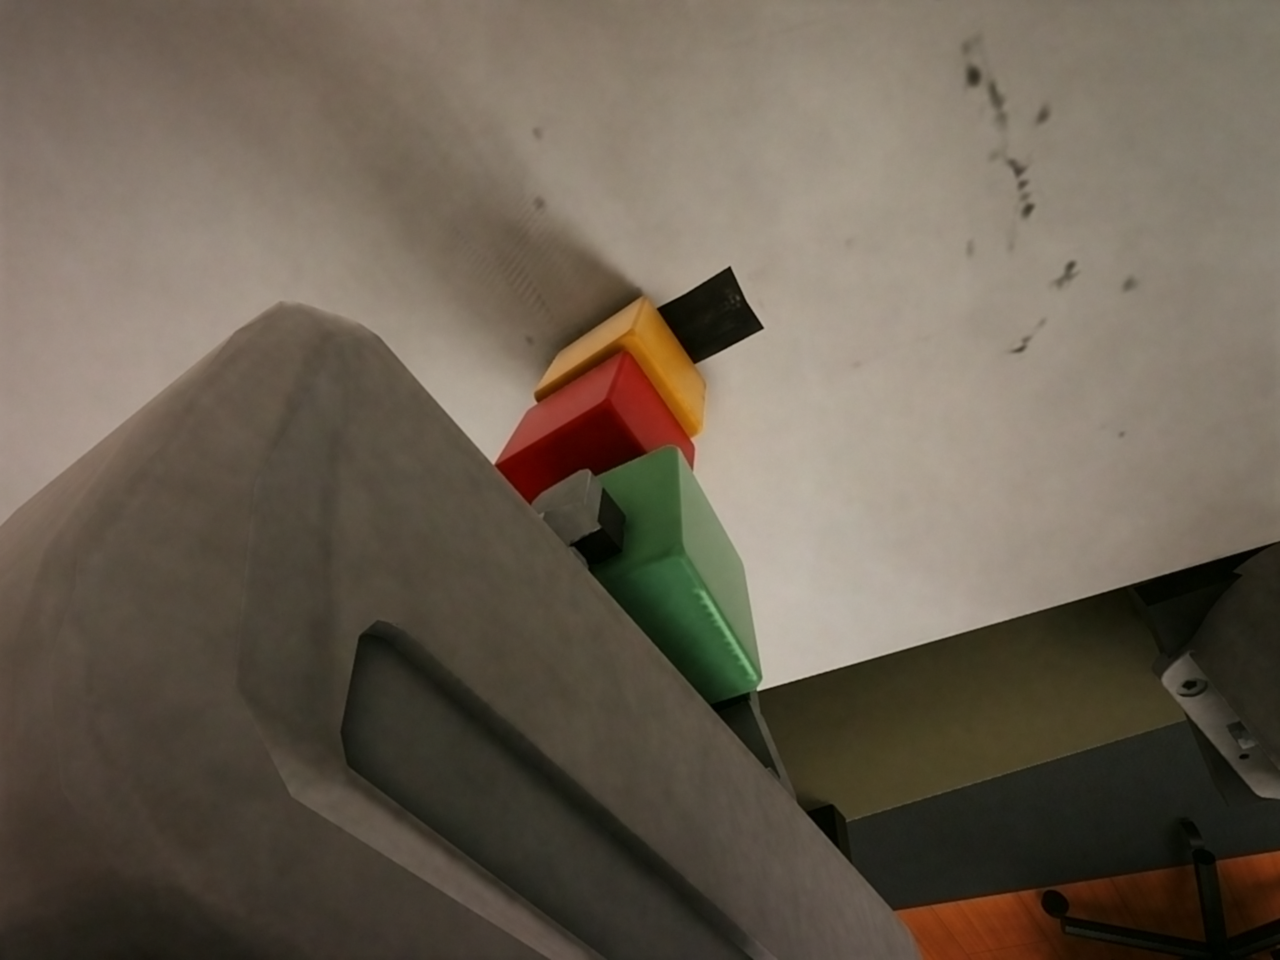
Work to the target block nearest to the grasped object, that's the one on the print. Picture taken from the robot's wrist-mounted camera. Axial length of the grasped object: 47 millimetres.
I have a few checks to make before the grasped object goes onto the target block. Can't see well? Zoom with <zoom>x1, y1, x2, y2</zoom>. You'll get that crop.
<zoom>350, 270, 890, 810</zoom>
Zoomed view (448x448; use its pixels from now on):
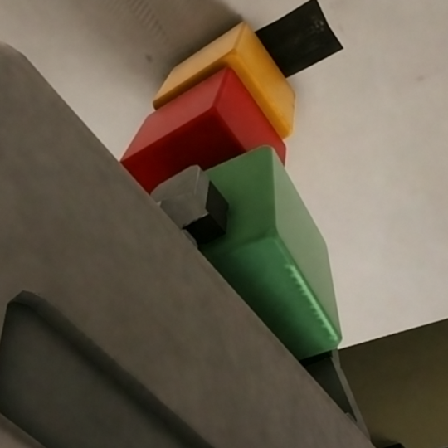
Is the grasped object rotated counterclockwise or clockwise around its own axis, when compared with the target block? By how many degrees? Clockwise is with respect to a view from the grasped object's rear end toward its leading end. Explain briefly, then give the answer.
Across its leading end, its midline runs from [180, 243] to [300, 194]
Matched to the target block, that would run from [185, 248] to [296, 188]
So it's rolled about 7° clockwise
Answer: clockwise, 7°
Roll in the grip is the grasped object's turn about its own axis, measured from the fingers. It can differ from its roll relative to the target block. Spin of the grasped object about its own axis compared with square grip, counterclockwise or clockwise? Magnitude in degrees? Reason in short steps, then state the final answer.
Across its leading end, its midline runs from [180, 243] to [300, 194]
Square in the fingers, that would run from [185, 248] to [296, 189]
So it's rolled about 7° clockwise
Answer: clockwise, 7°
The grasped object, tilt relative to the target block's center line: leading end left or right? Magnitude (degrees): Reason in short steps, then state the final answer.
Leading end at [238, 220]
30 mm back along its center line: [236, 278]
If it were straight, that would be at [227, 276]
The difference has a component of 9.4 px right
At about 3.28 px/mm, that's 9.4 / 3.28 = 2.9 mm
Its rear end leans asin(2.9 / 30) = 6° that way, so its leading end points left
Answer: left, 6°
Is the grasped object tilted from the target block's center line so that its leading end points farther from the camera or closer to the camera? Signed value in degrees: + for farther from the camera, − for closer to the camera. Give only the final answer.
0
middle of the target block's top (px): [198, 185]
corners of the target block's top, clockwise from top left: [113, 166], [212, 107], [283, 203], [186, 251]
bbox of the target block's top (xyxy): [113, 107, 283, 251]
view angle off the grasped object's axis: 36°
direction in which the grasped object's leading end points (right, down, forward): [0.02, -0.53, 0.85]
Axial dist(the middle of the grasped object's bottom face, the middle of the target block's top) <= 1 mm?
no
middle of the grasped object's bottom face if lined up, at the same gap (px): [188, 215]
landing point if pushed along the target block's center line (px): [245, 189]
